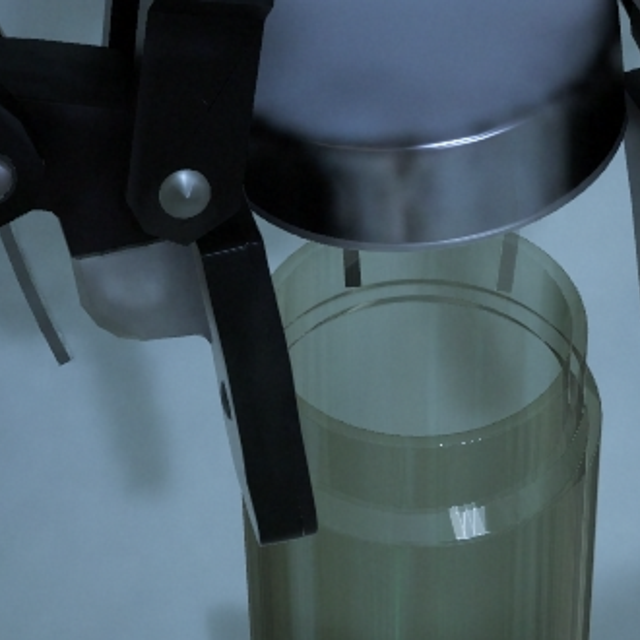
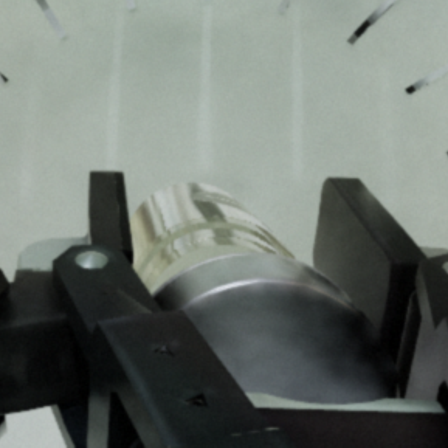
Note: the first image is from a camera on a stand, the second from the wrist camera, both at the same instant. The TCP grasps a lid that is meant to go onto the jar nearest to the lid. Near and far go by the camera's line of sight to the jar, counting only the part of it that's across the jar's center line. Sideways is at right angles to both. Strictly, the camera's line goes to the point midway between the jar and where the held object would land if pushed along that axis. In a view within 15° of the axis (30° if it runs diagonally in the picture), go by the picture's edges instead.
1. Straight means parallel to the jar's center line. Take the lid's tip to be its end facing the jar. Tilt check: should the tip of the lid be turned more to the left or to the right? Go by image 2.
right

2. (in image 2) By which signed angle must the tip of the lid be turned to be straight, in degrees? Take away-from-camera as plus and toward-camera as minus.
+7.3°

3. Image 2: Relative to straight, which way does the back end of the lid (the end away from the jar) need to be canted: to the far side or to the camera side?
Camera side
